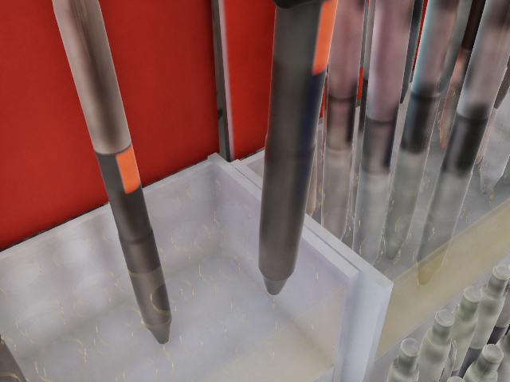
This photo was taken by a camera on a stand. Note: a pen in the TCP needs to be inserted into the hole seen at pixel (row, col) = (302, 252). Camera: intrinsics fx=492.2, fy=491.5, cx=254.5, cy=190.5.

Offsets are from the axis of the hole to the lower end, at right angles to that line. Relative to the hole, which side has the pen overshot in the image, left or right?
Right

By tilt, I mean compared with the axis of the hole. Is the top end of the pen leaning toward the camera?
Yes

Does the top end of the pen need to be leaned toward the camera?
No

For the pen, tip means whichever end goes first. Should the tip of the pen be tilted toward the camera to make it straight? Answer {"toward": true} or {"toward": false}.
{"toward": true}

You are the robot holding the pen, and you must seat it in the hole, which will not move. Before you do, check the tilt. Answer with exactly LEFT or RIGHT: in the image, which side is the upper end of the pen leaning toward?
RIGHT

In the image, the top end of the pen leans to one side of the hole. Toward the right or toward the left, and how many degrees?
Toward the right, 2.7°

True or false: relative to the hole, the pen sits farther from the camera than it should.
True

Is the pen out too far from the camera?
Yes
